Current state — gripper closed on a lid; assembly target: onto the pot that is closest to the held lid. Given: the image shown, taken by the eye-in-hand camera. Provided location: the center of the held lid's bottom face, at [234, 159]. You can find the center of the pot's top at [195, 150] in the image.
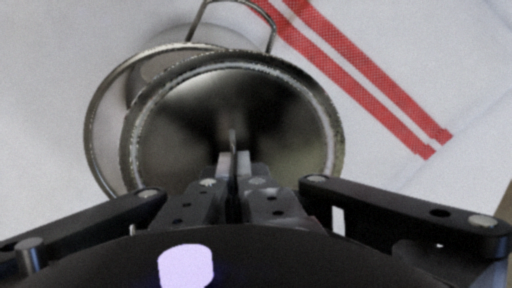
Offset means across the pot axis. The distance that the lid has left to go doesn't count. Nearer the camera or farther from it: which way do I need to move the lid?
Nearer the camera.
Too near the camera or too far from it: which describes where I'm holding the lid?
Too far from it.
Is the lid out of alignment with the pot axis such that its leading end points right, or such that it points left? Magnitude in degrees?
1° left
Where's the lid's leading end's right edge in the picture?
[328, 162]
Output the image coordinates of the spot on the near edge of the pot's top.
[196, 41]
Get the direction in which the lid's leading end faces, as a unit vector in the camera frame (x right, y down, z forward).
[-0.09, -0.43, 0.90]
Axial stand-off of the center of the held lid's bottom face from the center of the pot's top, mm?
1.6 mm
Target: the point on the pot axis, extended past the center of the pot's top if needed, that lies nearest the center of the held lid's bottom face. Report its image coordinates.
[194, 152]
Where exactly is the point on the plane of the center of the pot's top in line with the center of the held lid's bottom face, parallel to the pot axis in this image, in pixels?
[234, 157]
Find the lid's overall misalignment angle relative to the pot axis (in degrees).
1
